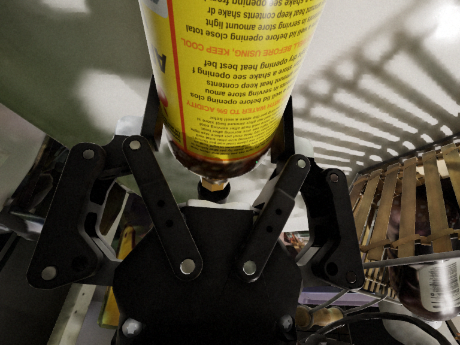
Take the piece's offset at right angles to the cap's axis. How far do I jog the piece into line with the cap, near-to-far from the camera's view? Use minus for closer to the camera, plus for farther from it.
-2 mm

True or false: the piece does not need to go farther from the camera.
True
